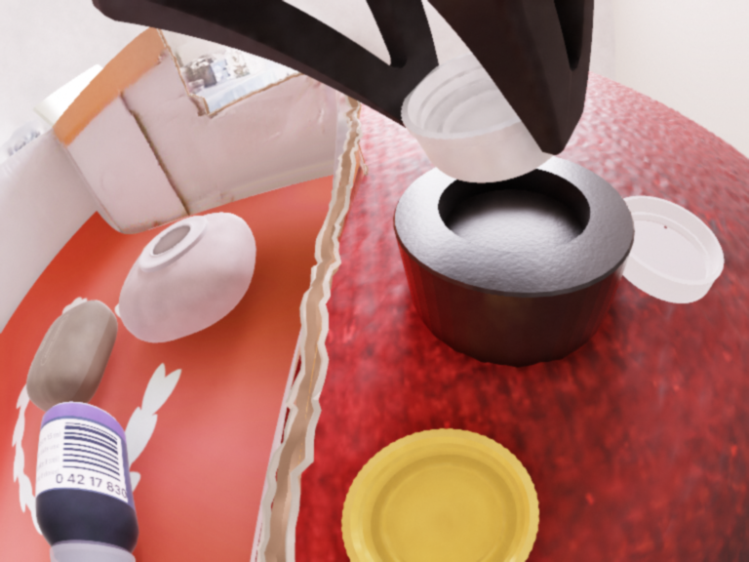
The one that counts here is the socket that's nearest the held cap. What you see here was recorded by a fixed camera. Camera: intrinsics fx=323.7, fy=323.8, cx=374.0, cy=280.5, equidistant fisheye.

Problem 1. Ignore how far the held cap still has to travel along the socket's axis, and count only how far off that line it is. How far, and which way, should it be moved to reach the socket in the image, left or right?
4 mm right
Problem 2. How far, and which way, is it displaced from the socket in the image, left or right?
4 mm left
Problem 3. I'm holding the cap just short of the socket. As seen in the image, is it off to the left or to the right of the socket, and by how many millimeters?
To the left, 4 mm
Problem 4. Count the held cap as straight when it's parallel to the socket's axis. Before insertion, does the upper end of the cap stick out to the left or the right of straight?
left
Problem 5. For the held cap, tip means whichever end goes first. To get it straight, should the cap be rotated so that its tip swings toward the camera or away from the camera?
Toward the camera
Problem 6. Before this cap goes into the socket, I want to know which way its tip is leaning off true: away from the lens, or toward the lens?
Away from the lens
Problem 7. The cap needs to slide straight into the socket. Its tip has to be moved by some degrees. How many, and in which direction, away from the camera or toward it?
18 degrees, toward the camera.
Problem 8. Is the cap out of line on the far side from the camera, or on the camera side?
On the far side from the camera, 3 mm.
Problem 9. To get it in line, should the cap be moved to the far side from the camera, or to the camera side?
To the camera side, 3 mm.
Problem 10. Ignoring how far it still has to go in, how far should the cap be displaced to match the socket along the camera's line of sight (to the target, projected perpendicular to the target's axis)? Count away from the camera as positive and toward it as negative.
-3 mm
